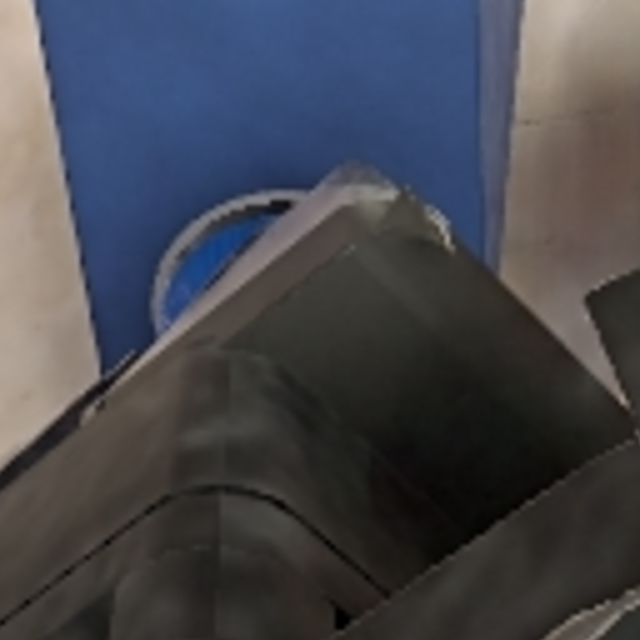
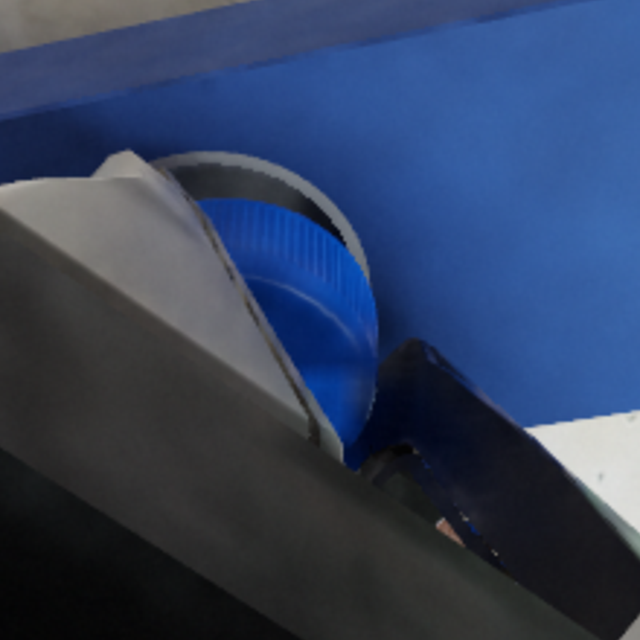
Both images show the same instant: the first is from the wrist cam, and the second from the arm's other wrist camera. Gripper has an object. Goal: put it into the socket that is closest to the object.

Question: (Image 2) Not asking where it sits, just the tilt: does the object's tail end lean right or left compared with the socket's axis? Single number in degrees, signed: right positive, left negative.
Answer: 1
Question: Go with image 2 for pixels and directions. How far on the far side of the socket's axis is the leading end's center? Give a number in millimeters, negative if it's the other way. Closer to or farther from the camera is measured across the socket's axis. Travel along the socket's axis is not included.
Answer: -0.6
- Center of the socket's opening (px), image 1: (286, 311)
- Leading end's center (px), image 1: (286, 327)
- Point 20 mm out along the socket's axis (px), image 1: (284, 412)
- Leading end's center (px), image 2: (231, 324)
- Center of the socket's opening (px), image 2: (215, 291)
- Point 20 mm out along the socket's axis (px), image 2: (197, 399)
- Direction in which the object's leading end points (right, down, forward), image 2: [0.05, -0.46, 0.89]
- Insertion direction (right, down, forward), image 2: [0.07, -0.44, 0.90]
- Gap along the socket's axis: 6.9 mm
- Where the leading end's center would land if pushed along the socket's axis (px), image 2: (236, 290)
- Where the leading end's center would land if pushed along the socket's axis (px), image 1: (287, 295)
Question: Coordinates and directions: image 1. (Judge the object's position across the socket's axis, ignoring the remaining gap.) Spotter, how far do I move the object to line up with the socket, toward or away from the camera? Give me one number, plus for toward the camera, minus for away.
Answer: -2.3 mm
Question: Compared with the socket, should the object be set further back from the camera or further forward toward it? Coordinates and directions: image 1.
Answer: Further back
